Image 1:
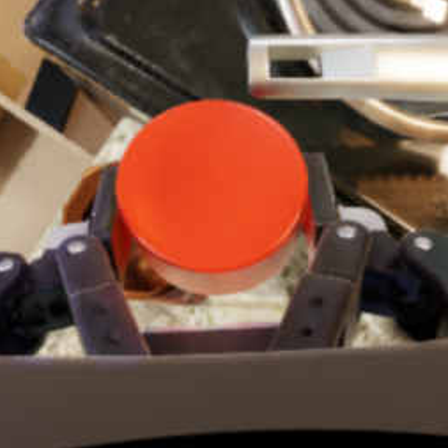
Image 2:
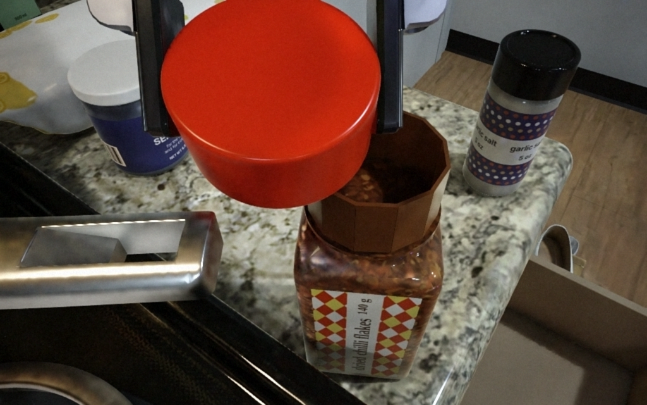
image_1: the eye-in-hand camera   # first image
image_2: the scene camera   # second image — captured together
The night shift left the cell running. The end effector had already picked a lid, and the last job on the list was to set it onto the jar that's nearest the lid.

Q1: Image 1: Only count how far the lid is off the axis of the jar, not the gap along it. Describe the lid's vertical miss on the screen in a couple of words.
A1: Too far up
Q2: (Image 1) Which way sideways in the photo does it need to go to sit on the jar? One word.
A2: left
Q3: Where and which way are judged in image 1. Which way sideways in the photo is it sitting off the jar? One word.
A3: right
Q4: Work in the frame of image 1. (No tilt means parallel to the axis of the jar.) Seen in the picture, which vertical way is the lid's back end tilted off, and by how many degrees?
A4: Up, 16°
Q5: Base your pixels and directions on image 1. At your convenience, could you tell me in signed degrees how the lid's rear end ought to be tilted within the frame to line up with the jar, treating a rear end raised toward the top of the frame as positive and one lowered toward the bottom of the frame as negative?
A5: -16°
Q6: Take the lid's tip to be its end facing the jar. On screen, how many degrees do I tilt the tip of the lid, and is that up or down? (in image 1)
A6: 16°, up
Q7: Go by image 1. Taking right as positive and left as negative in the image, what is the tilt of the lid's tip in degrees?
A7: 2°
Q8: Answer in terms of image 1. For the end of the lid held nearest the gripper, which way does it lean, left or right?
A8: left
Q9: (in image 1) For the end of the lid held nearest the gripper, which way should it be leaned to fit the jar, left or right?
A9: right
